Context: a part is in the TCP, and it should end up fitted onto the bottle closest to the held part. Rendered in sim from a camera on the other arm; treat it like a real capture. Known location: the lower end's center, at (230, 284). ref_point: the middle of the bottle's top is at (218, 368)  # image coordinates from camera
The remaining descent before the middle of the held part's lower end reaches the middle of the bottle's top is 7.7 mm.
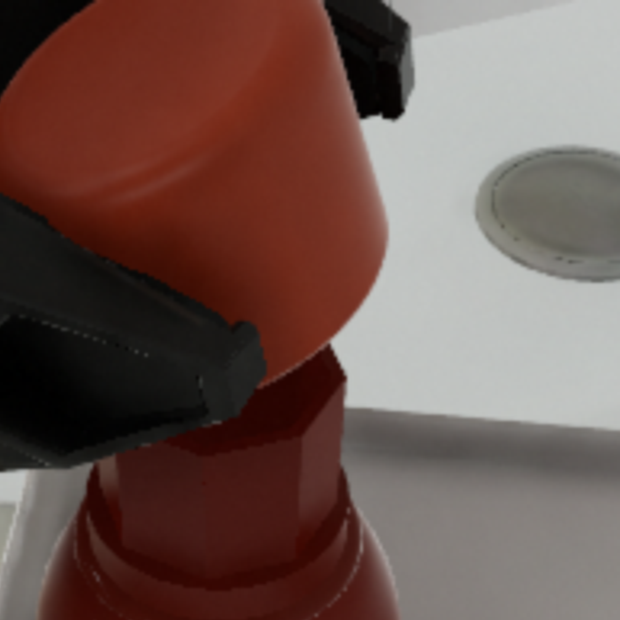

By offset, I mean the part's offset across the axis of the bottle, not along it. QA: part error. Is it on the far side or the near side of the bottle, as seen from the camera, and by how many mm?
Far side, 1.4 mm

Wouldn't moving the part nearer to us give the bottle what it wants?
Yes

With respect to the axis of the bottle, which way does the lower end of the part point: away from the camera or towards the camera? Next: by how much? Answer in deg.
away, 2 degrees

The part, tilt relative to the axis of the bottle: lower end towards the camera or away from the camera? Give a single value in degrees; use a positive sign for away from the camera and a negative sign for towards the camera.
2

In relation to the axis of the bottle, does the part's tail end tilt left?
yes

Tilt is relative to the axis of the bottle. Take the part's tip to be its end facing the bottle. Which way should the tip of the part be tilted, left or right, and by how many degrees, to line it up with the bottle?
Left, 21 degrees
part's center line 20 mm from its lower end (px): (141, 71)
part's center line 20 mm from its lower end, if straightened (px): (230, 50)
